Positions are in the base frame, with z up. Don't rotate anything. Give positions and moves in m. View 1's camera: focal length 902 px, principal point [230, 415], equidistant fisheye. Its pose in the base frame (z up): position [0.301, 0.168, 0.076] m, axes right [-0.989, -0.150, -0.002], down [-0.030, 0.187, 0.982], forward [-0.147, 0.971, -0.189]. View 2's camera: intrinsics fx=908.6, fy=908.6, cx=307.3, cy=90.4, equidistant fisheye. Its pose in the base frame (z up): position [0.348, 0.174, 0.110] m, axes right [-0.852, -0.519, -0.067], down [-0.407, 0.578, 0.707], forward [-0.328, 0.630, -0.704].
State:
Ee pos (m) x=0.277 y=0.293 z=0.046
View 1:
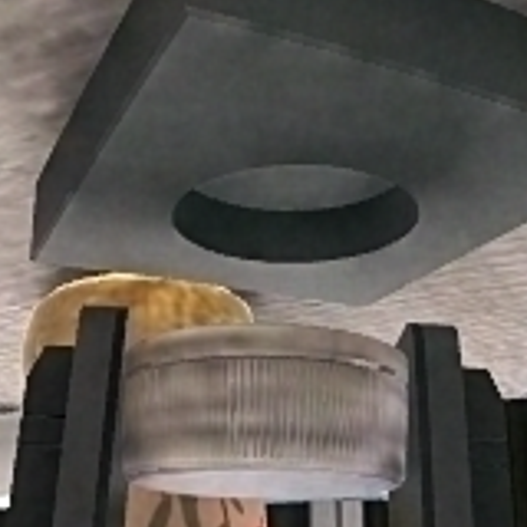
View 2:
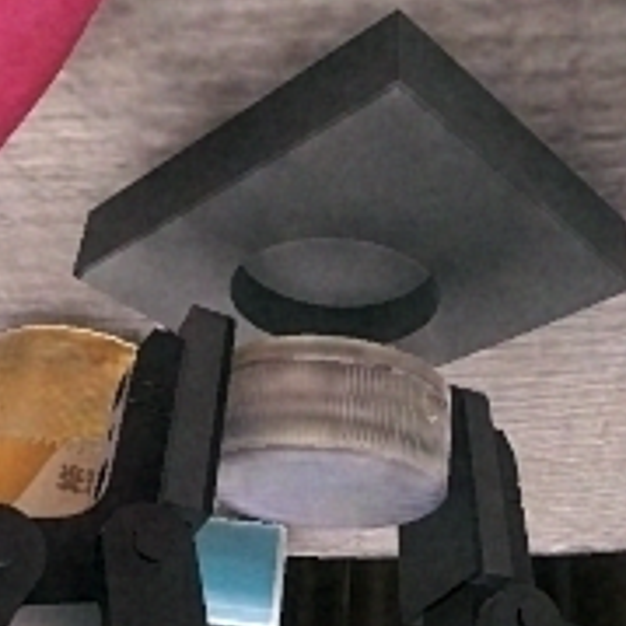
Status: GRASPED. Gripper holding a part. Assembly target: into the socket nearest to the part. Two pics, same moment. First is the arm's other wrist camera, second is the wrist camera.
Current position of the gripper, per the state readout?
x=0.277 y=0.293 z=0.046

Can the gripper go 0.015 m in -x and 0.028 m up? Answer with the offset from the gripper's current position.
x=-0.015 y=0.000 z=0.028
